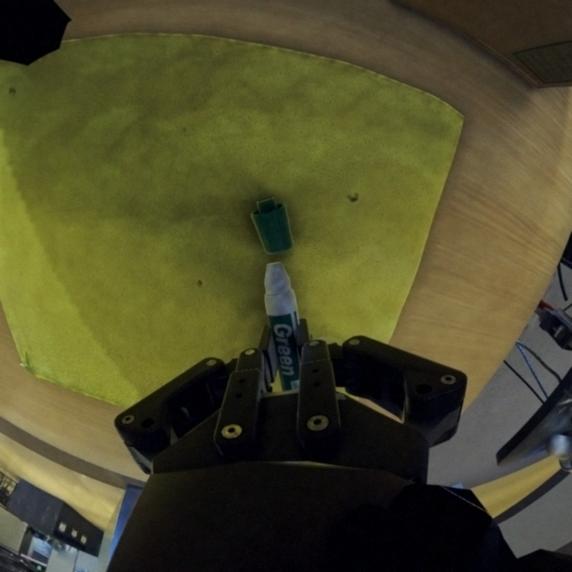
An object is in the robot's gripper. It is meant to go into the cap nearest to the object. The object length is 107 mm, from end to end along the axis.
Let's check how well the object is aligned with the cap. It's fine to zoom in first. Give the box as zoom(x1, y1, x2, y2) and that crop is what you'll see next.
zoom(200, 220, 330, 350)
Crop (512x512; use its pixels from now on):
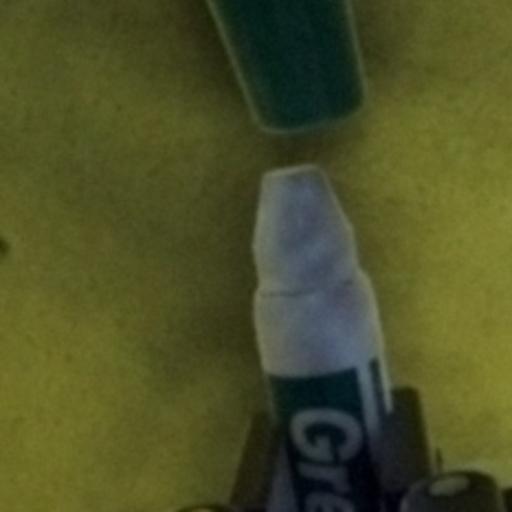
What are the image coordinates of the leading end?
(291, 169)
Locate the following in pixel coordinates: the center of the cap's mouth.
(312, 109)
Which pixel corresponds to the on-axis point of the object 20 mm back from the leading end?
(314, 305)
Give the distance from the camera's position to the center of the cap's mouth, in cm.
15.5 cm
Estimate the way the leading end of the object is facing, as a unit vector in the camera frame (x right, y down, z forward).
[-0.16, -0.97, -0.19]
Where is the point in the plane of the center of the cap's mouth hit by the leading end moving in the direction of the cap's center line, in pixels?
(276, 124)
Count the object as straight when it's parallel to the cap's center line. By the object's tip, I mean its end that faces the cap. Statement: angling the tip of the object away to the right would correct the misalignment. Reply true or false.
false
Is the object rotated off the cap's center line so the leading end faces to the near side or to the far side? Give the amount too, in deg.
15.9° to the far side
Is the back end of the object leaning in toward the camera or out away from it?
toward
